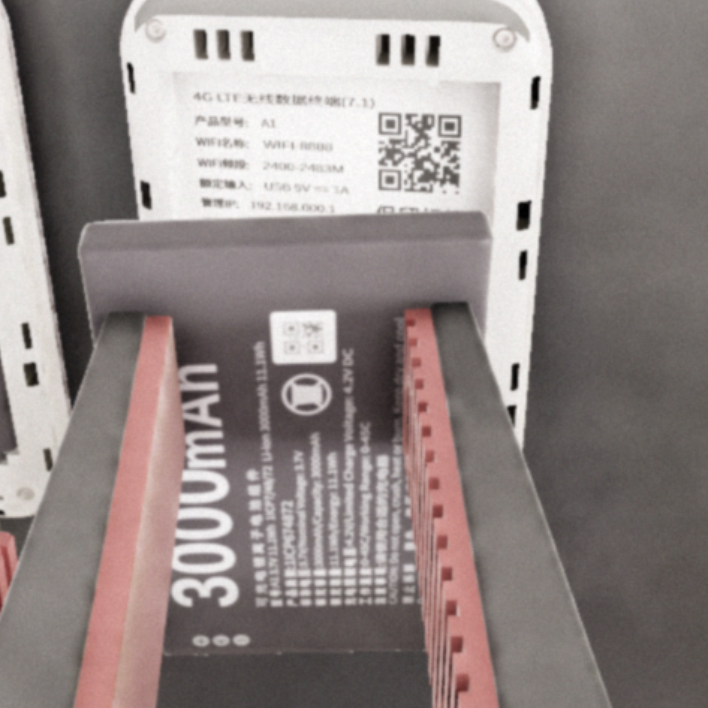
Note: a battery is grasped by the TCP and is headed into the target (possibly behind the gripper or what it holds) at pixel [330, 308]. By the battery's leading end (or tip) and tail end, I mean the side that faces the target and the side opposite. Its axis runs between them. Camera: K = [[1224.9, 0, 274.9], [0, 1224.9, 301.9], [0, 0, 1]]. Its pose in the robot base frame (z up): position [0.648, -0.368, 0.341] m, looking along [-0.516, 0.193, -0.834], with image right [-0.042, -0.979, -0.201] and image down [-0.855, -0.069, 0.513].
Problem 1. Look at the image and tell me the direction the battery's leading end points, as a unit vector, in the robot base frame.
[0.11, 0.19, -0.98]
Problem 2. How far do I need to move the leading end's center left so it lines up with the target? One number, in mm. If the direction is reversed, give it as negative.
+1
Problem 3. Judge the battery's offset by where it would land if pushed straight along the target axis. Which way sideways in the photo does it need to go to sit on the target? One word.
left
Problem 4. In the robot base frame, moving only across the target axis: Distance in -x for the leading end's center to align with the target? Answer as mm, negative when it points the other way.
-3
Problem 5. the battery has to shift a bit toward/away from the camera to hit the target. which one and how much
toward, 3 mm
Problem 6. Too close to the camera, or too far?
Too far.
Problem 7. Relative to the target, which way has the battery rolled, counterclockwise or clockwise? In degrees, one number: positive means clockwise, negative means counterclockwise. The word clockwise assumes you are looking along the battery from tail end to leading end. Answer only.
+0.7
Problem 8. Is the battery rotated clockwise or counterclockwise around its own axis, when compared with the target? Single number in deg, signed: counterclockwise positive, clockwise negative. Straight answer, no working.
-0.7
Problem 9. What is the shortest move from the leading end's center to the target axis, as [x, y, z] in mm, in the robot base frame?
[2.8, 0.1, 0.0]
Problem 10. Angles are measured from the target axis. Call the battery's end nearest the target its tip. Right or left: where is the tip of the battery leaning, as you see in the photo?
left
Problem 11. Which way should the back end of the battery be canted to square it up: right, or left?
It should be canted left.
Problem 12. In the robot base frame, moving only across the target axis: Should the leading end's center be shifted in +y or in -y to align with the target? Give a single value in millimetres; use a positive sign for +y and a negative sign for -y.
0
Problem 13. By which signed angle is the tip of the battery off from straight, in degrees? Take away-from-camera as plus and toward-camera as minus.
-3.1°
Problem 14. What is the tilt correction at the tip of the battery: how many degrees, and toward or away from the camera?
3.1° away from the camera
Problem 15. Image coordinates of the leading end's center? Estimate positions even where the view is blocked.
(294, 443)
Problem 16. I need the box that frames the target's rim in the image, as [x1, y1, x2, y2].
[156, 67, 504, 514]
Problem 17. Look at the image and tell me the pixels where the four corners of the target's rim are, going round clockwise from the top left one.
(156, 67), (504, 78), (479, 514), (196, 486)
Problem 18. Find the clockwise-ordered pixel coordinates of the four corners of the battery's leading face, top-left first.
(82, 219), (489, 206), (457, 616), (148, 622)
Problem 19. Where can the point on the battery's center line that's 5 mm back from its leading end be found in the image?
(295, 469)
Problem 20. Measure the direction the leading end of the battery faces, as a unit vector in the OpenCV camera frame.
[0.01, -0.61, 0.80]
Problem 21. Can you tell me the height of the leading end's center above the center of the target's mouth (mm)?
32 mm
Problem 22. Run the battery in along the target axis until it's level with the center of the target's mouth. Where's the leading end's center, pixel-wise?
(331, 323)
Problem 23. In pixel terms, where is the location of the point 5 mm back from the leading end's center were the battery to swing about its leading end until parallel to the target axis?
(287, 466)
